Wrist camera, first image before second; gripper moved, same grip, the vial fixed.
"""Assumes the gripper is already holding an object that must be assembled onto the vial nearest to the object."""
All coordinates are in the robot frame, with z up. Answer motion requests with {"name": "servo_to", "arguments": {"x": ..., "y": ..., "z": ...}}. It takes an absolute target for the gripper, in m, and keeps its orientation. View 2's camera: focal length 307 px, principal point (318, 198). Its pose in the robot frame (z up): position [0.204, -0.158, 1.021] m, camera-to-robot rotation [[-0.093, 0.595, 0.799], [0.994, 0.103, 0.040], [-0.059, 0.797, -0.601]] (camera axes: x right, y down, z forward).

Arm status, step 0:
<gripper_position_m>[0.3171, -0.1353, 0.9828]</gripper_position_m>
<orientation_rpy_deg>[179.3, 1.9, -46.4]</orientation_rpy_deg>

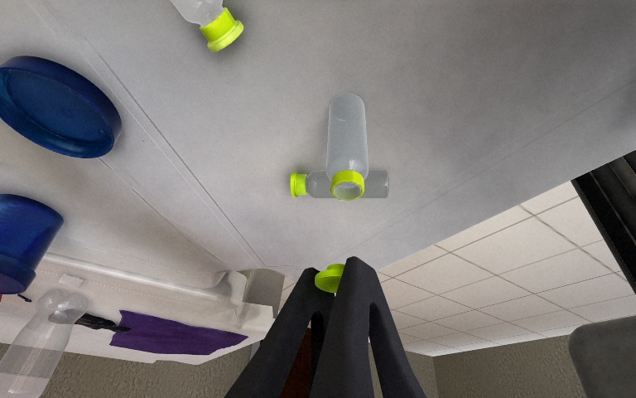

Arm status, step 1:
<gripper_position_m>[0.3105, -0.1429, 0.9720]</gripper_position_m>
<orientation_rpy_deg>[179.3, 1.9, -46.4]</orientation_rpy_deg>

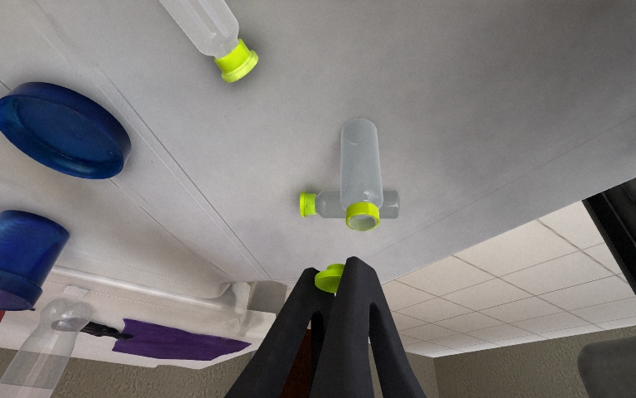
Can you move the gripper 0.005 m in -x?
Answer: {"name": "servo_to", "arguments": {"x": 0.3055, "y": -0.1429, "z": 0.9720}}
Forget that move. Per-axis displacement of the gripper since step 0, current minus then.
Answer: [-0.0066, -0.0076, -0.0108]
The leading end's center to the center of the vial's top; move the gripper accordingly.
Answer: {"name": "servo_to", "arguments": {"x": 0.3119, "y": -0.1333, "z": 0.9496}}
